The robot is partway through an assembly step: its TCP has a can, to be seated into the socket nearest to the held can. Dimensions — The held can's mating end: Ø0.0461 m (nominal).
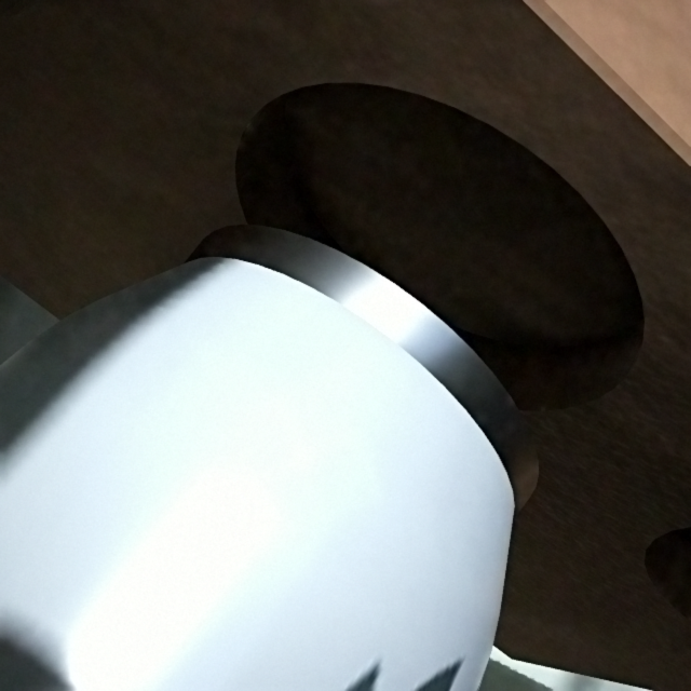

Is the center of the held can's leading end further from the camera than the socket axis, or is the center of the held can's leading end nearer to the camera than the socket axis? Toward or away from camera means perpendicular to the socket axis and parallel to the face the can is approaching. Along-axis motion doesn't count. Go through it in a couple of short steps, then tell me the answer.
Leading end at (352, 383), socket at (419, 274)
Gap along the axis ≈ 13.8 mm
Pushed straight in, it lands at (412, 288)
Its miss has a component of 15.8 px further from the camera
Scale that way ≈ 4.91 px/mm
Offset = 15.8 / 4.91 = 3.2 mm
Answer: further

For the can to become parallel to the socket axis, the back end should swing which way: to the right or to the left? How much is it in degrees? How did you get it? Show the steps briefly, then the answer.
Leading end at (352, 383)
30 mm back along its center line: (159, 632)
If it were straight, that would be at (181, 648)
The difference has a component of 27.1 px to the left
At about 11.45 px/mm, that's 27.1 / 11.45 = 2.4 mm
Its back end leans asin(2.4 / 30) = 5° that way, so its leading end points to the right
Answer: 5° right
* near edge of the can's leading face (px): (409, 294)
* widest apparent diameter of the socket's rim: 455 px
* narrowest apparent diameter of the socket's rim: 260 px
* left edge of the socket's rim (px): (235, 156)
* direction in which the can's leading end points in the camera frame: [0.57, -0.70, 0.43]
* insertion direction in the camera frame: [0.50, -0.75, 0.43]
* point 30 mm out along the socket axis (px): (268, 507)
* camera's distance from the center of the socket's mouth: 8.3 cm
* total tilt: 5°
